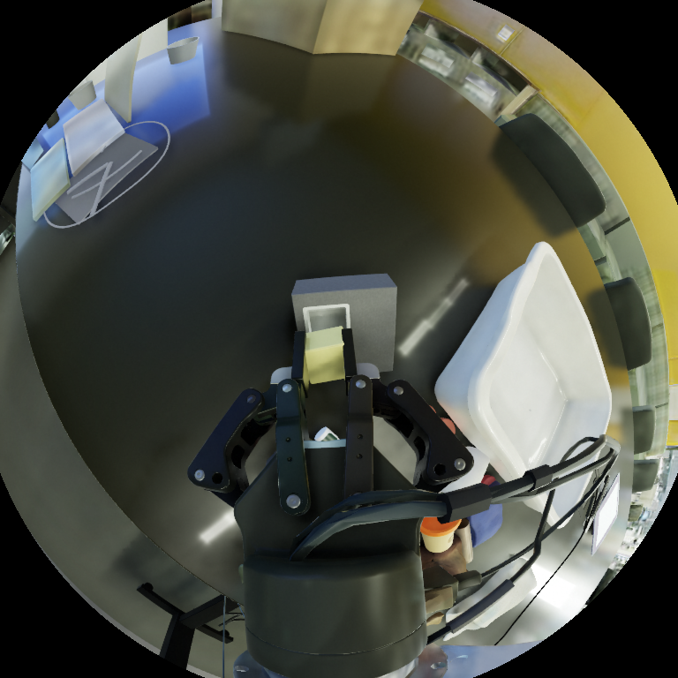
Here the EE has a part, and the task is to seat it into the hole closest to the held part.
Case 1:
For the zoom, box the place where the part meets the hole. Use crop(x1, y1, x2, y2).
crop(270, 280, 370, 380)
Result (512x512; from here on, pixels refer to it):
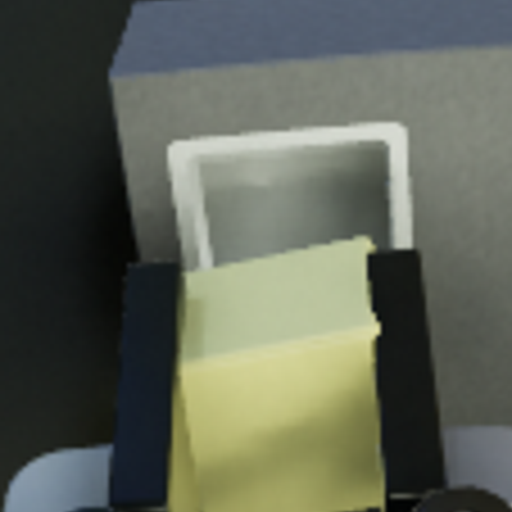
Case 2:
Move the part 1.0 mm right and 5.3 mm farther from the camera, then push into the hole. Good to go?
No. That move goes the wrong way. Turn the part 8° clockwise, as seen from its back end. Shift the part 1.0 mm right and 5.3 mm closer to the camera. Then push it straight in.
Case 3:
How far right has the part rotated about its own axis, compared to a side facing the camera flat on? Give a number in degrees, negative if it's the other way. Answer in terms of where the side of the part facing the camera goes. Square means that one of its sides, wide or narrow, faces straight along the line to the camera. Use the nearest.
-14
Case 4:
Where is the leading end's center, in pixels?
(289, 338)
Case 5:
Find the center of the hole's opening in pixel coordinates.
(295, 234)
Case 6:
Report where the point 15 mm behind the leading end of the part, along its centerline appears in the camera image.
(289, 406)
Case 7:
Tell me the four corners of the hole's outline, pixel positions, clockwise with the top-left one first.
(185, 155), (388, 138), (399, 308), (210, 323)
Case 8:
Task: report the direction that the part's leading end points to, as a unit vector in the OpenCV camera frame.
[-0.04, -0.54, 0.84]
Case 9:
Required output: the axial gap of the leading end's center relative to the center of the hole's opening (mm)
19.5
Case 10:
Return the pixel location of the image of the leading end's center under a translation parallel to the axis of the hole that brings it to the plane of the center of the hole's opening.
(289, 266)
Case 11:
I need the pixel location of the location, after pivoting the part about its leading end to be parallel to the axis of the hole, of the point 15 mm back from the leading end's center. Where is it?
(289, 403)
